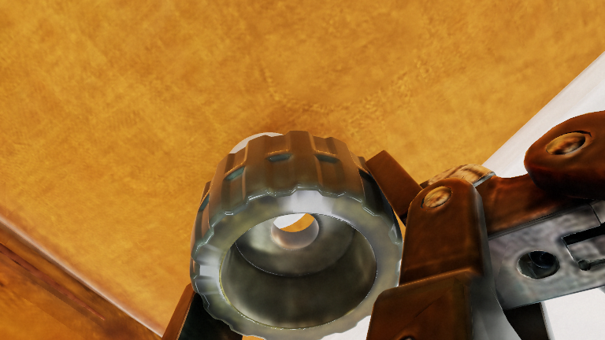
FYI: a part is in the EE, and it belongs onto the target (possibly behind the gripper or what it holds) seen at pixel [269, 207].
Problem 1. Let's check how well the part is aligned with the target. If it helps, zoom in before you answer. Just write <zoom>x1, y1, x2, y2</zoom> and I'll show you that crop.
<zoom>160, 40, 430, 310</zoom>
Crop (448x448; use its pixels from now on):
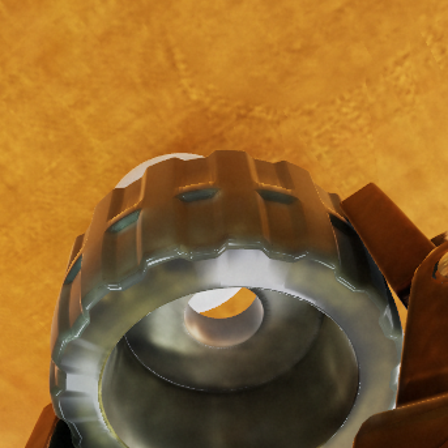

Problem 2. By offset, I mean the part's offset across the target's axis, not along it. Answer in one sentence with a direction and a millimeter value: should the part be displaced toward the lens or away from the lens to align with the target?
It should be displaced 2 mm toward the lens.

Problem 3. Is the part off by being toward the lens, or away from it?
Away from the lens, 2 mm.

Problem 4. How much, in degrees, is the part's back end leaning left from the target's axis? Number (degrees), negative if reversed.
-1

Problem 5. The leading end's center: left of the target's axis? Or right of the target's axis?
right

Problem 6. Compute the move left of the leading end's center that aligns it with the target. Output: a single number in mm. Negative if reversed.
8
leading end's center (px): (220, 286)
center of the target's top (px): (180, 277)
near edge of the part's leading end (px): (219, 147)
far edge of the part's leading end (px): (221, 394)
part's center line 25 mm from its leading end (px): (229, 373)
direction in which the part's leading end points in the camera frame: [-0.08, -0.48, 0.87]
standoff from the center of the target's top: 1 mm
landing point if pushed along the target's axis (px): (220, 284)
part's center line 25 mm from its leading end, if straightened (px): (227, 370)
